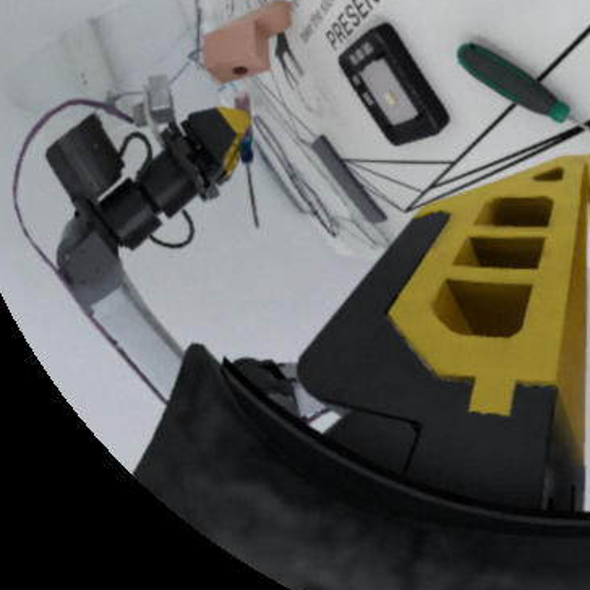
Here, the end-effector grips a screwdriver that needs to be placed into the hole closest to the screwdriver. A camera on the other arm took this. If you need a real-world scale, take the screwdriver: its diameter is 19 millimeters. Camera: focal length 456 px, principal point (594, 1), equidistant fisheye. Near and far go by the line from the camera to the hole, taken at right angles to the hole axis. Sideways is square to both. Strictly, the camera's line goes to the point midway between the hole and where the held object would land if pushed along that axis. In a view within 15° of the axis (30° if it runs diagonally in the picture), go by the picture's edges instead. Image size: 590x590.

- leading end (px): (241, 92)
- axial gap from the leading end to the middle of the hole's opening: 30.5 mm
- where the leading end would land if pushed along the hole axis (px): (239, 68)
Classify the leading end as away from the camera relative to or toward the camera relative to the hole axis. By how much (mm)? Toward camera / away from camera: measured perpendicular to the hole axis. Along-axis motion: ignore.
Unclear from this view: somewhere between 11.0 mm toward and 6.0 mm away. A closer look or another angle would help.
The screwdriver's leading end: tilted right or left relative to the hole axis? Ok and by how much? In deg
right, 3 degrees
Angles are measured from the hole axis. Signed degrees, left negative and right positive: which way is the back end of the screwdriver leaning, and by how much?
-3°
